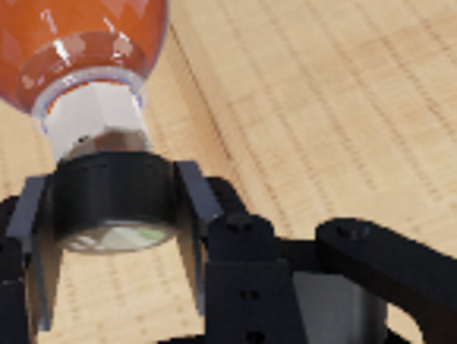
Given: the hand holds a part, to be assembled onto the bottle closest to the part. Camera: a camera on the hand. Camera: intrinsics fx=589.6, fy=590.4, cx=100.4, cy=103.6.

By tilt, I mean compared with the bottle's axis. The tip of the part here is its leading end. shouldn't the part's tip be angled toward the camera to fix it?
no
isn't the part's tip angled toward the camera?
yes
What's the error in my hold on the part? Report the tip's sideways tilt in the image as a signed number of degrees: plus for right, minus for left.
10°
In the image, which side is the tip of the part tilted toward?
Right
